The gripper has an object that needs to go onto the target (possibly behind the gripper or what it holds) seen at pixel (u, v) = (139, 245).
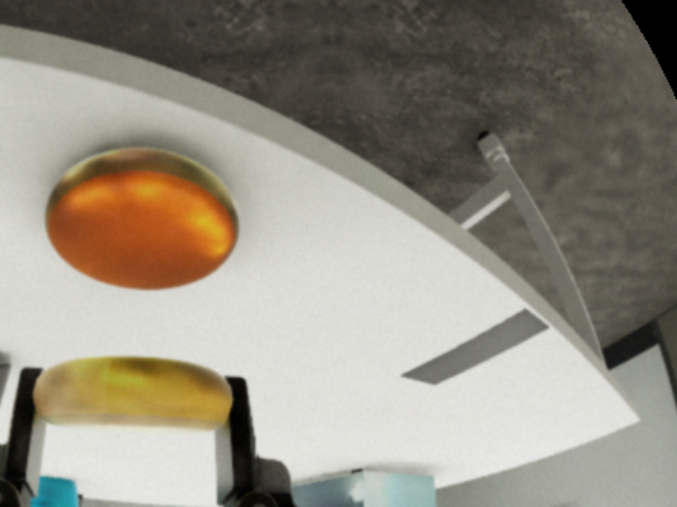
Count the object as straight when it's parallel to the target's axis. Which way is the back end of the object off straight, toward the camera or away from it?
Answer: Away from the camera, by 12°.
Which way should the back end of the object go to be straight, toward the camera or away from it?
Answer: Toward the camera, by 12°.
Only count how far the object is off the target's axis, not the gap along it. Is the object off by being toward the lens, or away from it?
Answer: Away from the lens, 17.0 mm.
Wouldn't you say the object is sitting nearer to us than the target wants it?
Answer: No
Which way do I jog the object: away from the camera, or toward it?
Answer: toward
